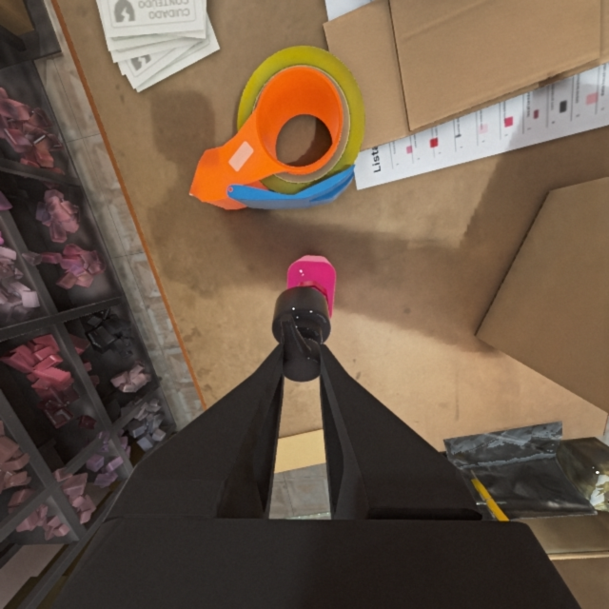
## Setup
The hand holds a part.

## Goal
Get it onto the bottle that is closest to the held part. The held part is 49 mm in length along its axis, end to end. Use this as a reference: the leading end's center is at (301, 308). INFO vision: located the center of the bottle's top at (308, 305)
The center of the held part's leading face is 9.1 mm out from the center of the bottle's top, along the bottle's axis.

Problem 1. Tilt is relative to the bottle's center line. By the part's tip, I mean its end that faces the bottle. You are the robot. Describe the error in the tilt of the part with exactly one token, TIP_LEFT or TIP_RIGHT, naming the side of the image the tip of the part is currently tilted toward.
TIP_LEFT
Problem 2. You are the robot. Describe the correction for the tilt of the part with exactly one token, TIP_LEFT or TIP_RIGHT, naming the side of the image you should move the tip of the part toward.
TIP_RIGHT
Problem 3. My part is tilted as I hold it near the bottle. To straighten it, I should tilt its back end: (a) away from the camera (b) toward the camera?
b
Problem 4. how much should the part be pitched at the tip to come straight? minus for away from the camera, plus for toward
-20°
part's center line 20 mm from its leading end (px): (301, 329)
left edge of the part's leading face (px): (274, 305)
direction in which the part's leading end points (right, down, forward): [-0.02, -0.60, 0.80]
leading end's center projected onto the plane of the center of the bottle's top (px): (302, 304)
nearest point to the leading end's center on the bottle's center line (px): (308, 308)
